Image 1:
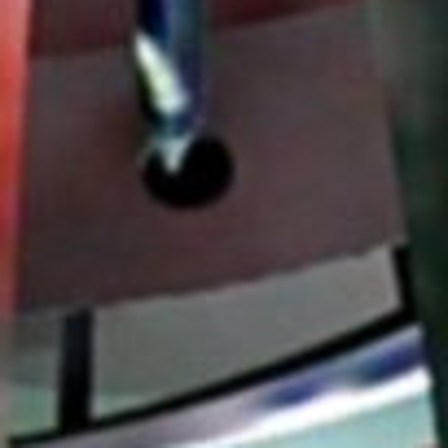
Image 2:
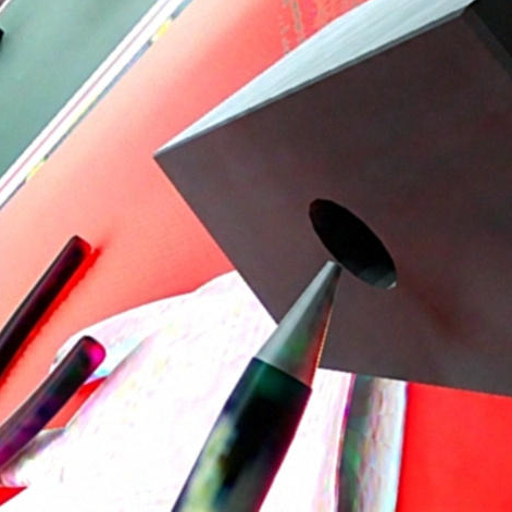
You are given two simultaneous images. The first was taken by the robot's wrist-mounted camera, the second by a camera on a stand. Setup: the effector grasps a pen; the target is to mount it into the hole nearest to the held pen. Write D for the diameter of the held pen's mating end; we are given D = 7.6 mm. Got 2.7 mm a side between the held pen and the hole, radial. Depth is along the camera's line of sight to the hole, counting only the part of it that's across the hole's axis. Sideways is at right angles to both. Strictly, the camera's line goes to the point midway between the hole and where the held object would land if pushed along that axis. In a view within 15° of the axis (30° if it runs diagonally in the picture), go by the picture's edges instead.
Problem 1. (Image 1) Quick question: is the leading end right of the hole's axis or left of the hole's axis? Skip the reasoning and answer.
Left
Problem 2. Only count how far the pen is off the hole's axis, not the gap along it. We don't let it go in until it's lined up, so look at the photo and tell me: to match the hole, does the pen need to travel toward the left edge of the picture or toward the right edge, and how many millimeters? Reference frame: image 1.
Toward the right edge, 2 mm
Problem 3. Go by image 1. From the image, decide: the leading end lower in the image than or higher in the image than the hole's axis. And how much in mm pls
0 mm
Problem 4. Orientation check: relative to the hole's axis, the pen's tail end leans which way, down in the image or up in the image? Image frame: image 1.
Up
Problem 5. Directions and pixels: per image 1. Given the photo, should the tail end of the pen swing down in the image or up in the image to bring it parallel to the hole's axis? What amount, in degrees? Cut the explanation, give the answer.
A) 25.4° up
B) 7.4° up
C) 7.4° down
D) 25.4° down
D
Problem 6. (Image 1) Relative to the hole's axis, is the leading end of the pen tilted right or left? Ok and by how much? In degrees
0.0°
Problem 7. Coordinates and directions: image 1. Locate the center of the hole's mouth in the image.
[186, 167]
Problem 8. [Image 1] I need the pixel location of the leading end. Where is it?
[171, 167]
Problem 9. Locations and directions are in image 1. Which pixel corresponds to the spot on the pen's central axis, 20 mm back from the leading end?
[171, 94]
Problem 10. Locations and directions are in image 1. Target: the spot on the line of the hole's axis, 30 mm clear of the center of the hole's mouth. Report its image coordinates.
[188, 150]
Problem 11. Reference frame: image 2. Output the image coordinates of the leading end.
[335, 264]
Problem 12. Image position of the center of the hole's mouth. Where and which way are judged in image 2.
[351, 243]
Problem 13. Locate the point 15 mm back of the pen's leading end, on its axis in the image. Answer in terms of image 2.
[278, 380]
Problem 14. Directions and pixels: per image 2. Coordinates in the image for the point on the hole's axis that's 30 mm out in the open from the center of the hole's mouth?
[158, 398]
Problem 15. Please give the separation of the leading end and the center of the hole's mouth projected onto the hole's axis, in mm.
4
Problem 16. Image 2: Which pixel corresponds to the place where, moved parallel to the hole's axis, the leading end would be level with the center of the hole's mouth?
[360, 244]
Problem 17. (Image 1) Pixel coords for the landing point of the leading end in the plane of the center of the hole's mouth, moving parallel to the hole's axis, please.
[171, 169]
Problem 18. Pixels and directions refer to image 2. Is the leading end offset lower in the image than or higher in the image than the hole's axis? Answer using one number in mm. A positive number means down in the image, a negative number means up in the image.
1
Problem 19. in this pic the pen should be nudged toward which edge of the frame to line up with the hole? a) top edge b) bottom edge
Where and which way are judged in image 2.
a
